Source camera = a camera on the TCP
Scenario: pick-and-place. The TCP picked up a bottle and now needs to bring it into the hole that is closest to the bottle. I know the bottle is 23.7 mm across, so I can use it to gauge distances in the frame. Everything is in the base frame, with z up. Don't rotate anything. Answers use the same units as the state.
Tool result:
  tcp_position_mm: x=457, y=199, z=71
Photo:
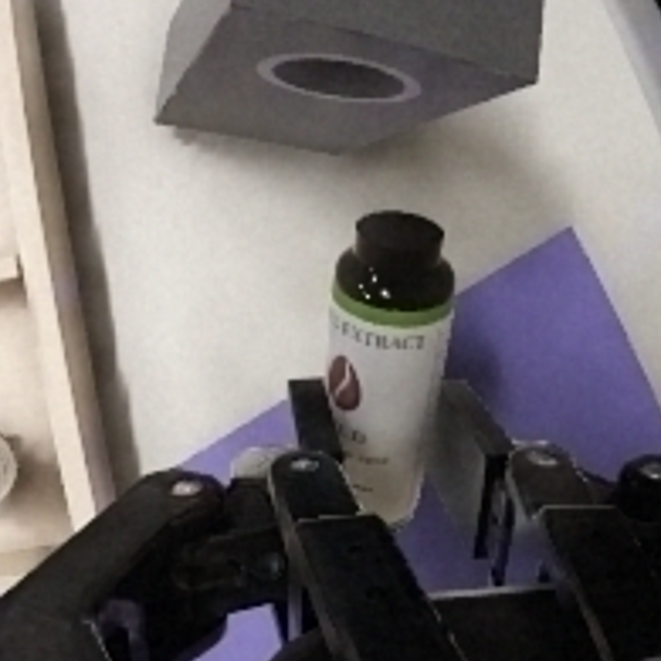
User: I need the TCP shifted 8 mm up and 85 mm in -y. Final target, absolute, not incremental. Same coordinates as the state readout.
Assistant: x=457, y=114, z=79
